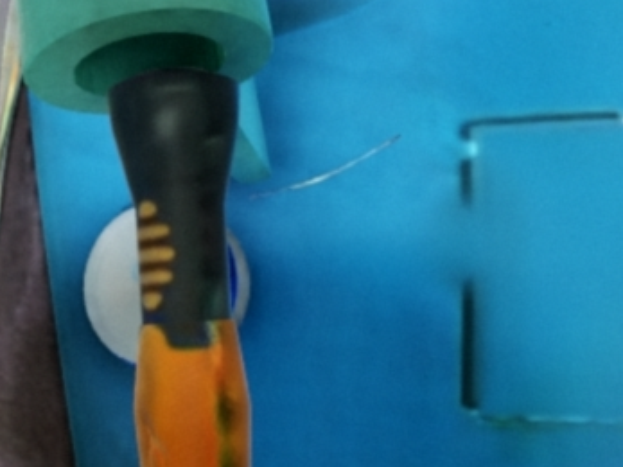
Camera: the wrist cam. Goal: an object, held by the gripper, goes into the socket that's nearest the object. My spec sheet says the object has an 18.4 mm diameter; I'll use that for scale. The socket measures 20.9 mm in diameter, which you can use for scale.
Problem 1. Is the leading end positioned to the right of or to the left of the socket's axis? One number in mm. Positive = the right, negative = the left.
2.9
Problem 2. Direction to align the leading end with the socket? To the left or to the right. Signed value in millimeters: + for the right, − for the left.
-2.9
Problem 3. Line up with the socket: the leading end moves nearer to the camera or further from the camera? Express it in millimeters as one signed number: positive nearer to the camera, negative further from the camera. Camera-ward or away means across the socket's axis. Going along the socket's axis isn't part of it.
1.6
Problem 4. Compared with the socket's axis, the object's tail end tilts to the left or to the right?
Left
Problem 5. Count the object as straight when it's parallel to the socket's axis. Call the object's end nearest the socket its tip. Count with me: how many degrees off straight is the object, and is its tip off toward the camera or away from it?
6 degrees, toward the camera.
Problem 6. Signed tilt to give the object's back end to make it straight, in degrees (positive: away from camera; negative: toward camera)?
-6°
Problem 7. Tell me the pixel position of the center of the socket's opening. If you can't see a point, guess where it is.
(149, 67)
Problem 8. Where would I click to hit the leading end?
(172, 77)
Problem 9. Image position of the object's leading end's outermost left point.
(112, 81)
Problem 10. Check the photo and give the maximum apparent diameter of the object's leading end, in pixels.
120
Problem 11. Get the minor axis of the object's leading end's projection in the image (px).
34
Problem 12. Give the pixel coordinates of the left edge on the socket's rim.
(73, 80)
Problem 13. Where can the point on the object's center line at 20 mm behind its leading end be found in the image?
(181, 221)
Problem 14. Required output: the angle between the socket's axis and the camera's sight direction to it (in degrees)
66
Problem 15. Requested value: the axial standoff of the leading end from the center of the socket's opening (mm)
1.3
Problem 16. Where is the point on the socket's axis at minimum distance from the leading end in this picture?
(151, 76)
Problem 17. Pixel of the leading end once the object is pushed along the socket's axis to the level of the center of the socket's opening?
(171, 68)
